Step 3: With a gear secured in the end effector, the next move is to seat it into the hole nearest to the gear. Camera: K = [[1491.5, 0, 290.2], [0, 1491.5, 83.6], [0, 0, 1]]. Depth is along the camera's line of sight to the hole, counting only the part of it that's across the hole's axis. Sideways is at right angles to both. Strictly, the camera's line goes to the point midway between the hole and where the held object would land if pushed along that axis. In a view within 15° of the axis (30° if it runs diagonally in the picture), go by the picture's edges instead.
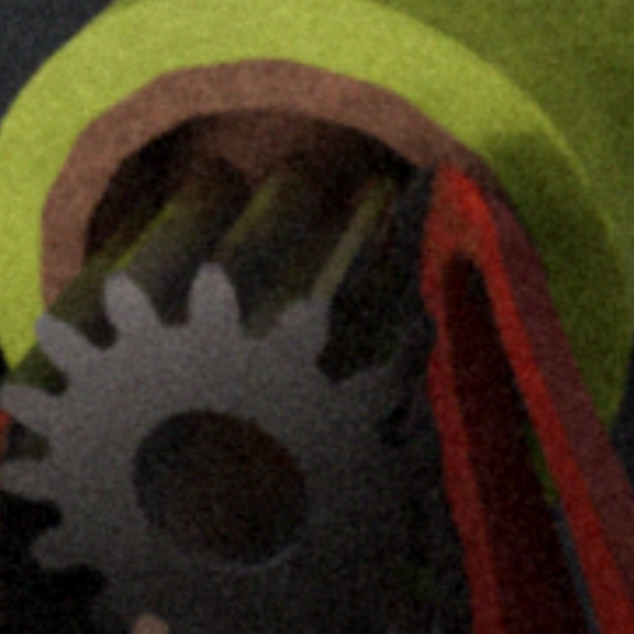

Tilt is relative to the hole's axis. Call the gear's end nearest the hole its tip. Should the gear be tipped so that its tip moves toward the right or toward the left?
Its tip should move toward the left.
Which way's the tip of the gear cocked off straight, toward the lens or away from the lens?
Away
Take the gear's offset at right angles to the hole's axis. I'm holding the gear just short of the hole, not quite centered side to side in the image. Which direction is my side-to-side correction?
Leftward.
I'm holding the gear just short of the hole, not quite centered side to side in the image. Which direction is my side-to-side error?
Rightward.
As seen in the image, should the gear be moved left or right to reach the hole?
Left
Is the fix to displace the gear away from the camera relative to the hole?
No
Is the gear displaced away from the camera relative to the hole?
Yes
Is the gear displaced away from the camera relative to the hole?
Yes
